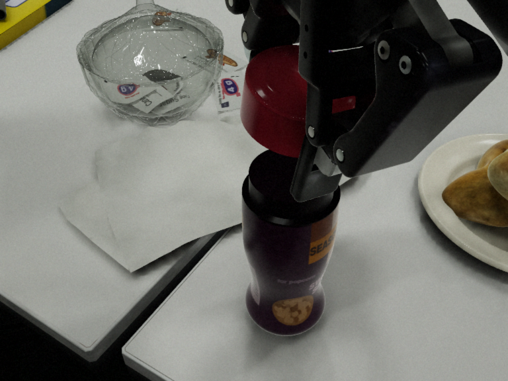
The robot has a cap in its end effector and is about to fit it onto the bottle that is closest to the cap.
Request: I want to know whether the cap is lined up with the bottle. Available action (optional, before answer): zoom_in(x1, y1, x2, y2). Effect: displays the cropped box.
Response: zoom_in(170, 60, 380, 270)
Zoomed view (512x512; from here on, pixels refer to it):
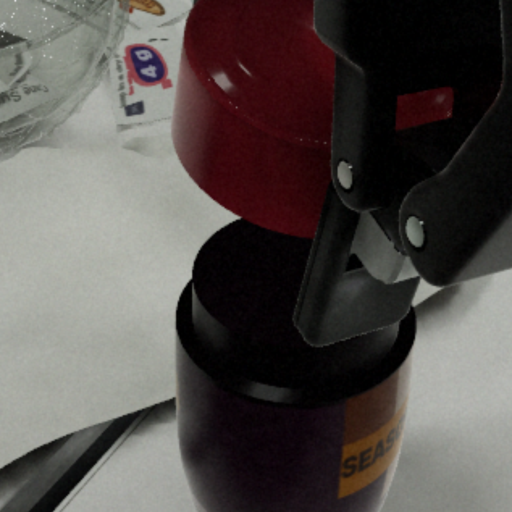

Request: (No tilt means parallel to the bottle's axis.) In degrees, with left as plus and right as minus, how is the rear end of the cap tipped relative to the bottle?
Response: -9°

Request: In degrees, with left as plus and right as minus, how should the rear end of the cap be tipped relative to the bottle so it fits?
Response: +9°

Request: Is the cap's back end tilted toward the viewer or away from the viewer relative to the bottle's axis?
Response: Toward

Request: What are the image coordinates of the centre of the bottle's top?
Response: (297, 274)

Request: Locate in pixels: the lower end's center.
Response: (306, 141)

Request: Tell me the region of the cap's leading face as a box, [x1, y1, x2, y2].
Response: [170, 53, 439, 240]

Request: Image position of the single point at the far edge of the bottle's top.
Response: (301, 208)

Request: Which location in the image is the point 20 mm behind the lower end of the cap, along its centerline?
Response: (329, 53)

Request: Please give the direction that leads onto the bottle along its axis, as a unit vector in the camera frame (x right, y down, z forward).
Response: [0.01, 0.73, 0.68]

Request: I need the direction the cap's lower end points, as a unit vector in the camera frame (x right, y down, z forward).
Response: [-0.13, 0.64, 0.76]

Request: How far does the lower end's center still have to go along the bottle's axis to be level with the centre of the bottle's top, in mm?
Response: 32 mm

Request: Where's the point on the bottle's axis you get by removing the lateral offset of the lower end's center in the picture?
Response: (304, 140)

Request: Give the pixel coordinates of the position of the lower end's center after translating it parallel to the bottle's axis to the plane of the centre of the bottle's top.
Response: (299, 274)
